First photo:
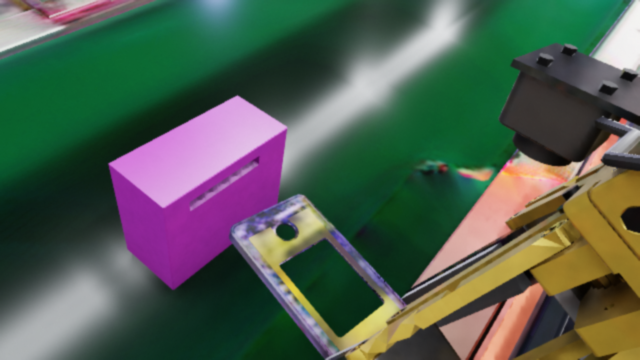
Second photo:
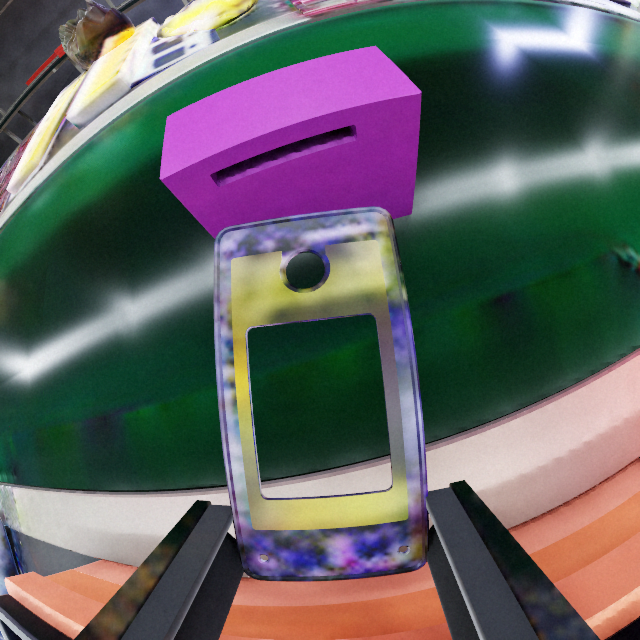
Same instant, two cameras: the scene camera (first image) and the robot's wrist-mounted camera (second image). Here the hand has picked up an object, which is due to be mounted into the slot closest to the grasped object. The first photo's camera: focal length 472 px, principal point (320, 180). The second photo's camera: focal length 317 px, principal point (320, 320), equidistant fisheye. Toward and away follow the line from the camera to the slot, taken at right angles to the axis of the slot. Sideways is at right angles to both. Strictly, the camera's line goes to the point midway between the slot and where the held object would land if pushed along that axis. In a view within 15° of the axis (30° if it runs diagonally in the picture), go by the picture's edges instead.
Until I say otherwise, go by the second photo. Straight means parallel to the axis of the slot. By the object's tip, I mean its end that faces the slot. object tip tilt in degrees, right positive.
9
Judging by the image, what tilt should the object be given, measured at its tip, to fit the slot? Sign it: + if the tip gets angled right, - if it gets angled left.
-9°
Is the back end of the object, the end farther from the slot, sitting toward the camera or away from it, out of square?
Away from it
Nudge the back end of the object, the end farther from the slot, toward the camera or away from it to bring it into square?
Toward the camera
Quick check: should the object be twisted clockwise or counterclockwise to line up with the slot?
counterclockwise
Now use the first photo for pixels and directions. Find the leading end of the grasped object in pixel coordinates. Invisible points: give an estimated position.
(265, 211)
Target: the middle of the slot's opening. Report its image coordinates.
(226, 182)
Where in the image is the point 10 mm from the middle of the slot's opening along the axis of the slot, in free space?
(239, 191)
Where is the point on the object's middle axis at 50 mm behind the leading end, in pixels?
(325, 280)
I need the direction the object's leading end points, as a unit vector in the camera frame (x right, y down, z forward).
[-0.64, -0.66, 0.38]
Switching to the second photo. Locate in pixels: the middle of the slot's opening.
(283, 154)
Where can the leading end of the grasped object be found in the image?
(301, 218)
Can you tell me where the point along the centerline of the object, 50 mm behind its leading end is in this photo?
(317, 394)
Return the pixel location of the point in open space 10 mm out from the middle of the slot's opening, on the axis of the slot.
(289, 172)
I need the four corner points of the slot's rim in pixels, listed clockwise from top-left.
(209, 174), (355, 124), (357, 140), (218, 187)
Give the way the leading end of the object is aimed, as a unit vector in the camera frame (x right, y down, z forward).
[-0.10, -0.97, 0.20]
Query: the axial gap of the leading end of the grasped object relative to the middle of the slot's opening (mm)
30.1 mm
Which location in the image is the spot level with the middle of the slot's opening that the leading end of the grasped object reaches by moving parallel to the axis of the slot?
(282, 155)
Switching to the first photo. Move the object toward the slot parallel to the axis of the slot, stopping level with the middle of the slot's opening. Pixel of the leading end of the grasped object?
(226, 182)
